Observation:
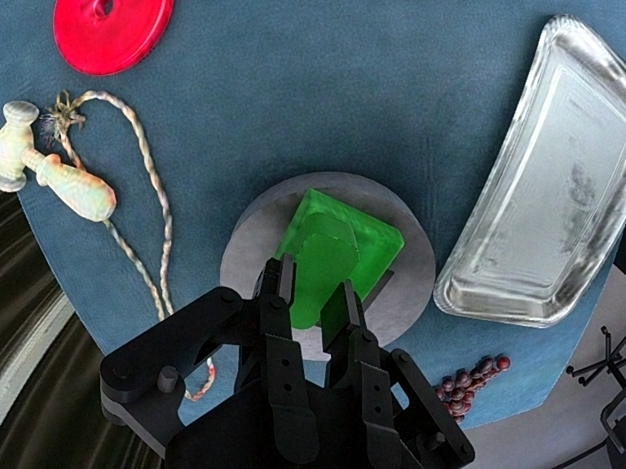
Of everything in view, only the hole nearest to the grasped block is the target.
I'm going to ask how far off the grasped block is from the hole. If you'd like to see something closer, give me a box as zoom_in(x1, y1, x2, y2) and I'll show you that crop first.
zoom_in(140, 30, 520, 410)
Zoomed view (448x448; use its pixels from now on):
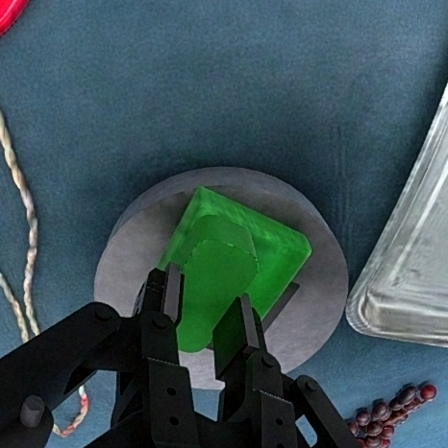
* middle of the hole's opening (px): (223, 308)
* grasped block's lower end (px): (224, 259)
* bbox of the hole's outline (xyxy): [149, 241, 300, 360]
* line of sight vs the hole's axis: 39 degrees
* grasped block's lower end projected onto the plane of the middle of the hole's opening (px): (224, 257)

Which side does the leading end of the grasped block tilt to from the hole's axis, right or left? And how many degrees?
0 degrees

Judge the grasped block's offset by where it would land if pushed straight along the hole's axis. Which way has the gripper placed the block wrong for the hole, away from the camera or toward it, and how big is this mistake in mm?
Toward the camera, 35.4 mm.

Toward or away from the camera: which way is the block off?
Toward the camera
